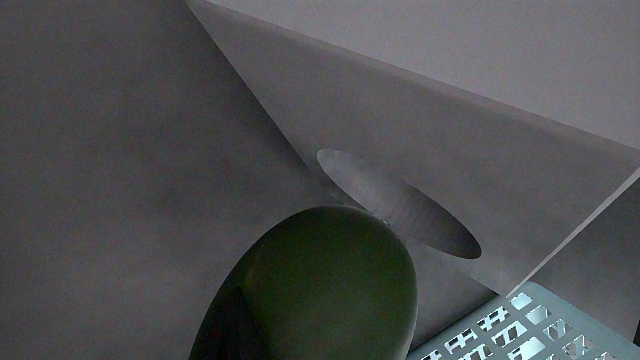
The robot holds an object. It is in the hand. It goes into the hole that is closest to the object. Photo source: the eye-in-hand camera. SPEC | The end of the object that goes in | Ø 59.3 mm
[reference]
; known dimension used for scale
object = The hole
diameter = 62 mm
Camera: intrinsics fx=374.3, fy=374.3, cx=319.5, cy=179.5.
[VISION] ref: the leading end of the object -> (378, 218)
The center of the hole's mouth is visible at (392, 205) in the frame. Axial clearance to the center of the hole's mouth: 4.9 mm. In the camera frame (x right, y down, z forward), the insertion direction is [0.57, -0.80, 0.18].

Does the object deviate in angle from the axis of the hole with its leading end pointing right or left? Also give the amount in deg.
0°
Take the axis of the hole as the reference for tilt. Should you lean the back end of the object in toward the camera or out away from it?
toward
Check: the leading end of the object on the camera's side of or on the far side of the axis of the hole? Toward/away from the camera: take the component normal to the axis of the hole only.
Far side
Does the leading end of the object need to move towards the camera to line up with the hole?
Yes
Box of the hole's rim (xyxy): [317, 149, 481, 259]
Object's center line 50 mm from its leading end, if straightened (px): (297, 342)
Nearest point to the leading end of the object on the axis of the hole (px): (384, 217)
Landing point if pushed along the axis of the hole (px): (385, 207)
